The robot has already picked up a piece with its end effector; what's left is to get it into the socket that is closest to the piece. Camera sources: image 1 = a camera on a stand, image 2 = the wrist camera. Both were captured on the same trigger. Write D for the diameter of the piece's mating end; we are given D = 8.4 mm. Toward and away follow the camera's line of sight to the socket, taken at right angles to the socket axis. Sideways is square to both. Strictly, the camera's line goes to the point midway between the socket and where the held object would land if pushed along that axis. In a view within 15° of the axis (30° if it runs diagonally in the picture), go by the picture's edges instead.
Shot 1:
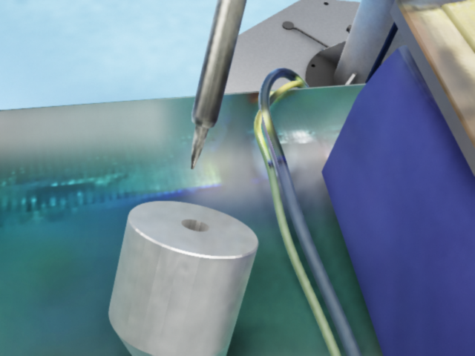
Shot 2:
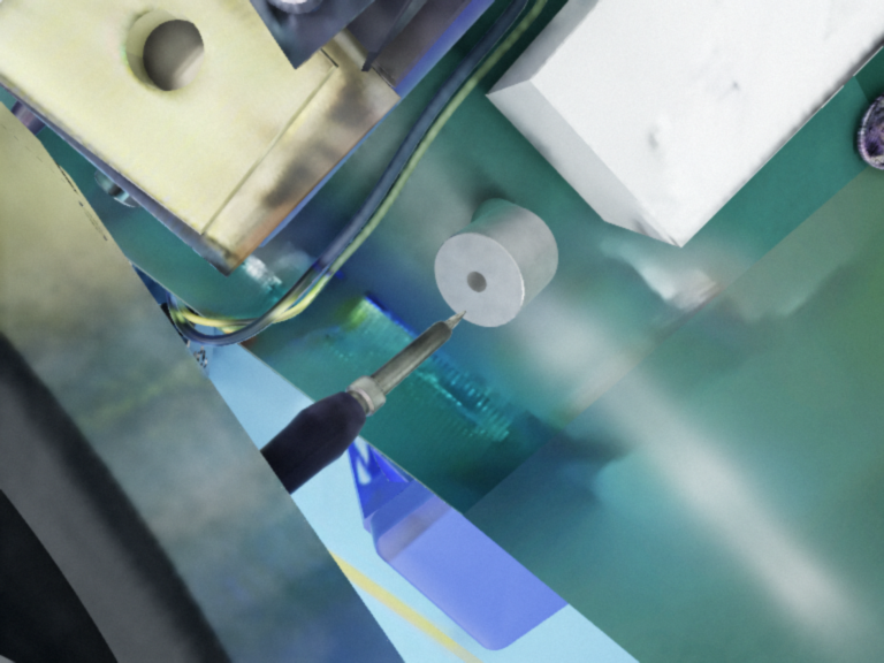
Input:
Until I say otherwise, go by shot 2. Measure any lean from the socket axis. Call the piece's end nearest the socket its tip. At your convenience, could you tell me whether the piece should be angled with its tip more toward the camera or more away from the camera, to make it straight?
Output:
Away
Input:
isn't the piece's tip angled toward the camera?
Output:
yes
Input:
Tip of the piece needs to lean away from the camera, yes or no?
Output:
Yes
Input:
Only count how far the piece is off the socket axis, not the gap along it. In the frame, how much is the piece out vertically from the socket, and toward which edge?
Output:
6.5 mm, toward the bottom edge
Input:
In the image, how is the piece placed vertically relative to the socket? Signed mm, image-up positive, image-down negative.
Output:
-6.5 mm
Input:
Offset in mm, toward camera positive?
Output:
2.4 mm
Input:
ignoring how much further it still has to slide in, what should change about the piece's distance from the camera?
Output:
make it farther
